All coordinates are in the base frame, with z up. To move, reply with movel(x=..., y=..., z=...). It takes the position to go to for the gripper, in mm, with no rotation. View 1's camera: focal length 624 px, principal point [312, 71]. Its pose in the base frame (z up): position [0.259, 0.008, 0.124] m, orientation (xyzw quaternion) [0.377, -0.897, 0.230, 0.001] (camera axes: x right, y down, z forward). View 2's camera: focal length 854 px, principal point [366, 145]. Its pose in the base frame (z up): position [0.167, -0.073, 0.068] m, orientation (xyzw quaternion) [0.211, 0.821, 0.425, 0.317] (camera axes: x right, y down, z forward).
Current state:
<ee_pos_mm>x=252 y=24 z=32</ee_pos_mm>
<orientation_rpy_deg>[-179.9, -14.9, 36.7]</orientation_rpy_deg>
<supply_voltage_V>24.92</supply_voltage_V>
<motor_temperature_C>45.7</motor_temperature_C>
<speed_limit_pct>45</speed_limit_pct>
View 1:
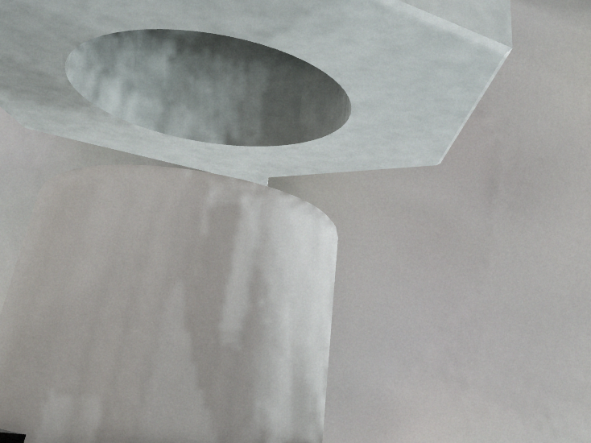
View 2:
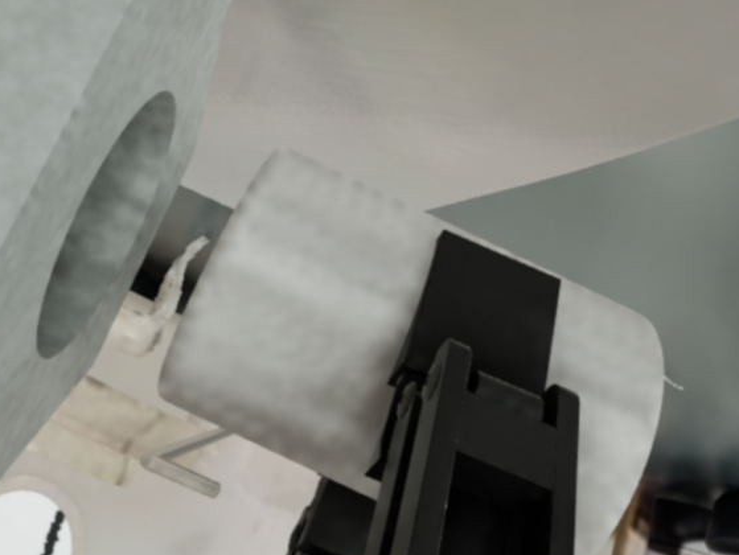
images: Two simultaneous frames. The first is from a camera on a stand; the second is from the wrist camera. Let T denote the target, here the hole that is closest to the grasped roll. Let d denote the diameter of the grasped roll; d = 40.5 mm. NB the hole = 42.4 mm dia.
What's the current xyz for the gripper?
x=252 y=24 z=32

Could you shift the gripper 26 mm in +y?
movel(x=252, y=50, z=32)

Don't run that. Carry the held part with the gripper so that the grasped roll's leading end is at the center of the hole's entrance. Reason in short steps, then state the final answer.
Now at x=252 y=24 z=32
Move by x=11 y=-13 z=0
x: 252 + 11 = 263
y: 24 - 13 = 11
z: 32 + 0 = 32
Final answer: movel(x=263, y=11, z=32)
